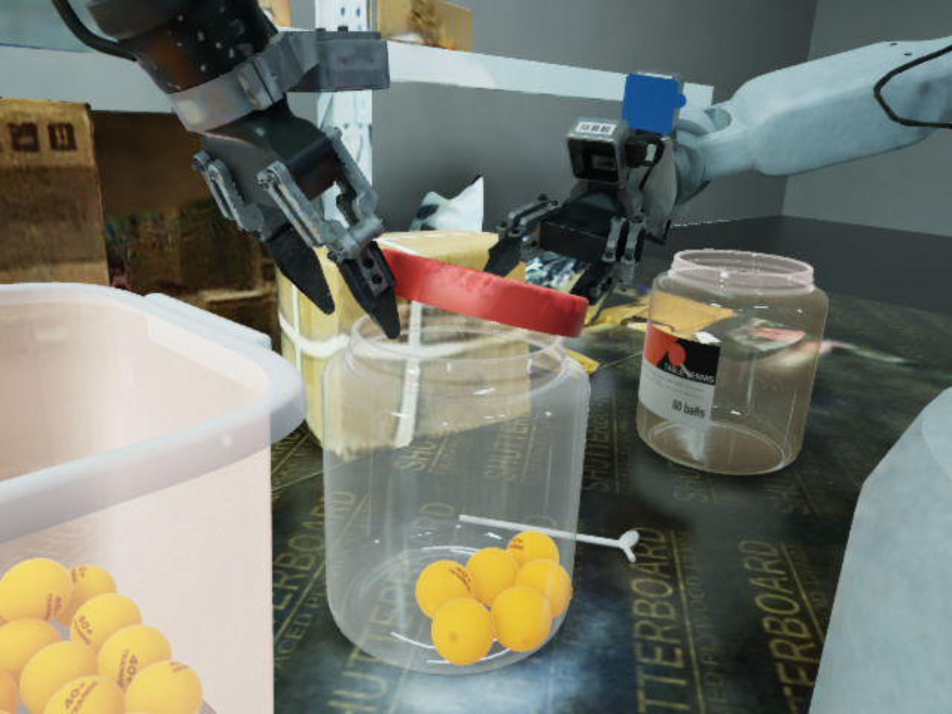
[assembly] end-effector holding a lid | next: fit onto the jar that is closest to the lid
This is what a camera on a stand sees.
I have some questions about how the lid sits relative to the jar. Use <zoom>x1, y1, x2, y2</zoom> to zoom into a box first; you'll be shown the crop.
<zoom>270, 110, 720, 560</zoom>
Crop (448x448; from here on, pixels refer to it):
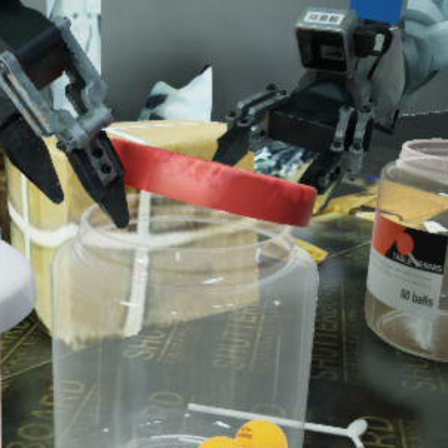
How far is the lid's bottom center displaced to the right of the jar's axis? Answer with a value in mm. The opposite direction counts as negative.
+10.9
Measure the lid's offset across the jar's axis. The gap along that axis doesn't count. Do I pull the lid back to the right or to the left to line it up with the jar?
left
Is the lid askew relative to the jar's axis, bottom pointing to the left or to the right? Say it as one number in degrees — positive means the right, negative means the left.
-12
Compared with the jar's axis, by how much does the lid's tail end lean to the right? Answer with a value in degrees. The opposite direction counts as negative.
+12
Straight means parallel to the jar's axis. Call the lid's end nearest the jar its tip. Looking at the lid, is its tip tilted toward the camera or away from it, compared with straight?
toward
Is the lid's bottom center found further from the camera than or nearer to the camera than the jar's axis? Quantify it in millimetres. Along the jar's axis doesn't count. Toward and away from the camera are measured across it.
Unclear from this view: somewhere between 39.0 mm nearer and 24.0 mm nearer. A closer look or another angle would help.
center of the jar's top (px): (187, 217)
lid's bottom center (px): (205, 199)
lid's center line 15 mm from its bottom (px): (211, 175)
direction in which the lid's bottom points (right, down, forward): [-0.24, 0.96, 0.12]
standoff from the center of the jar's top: 21.1 mm
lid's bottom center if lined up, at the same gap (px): (188, 186)
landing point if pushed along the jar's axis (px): (203, 233)
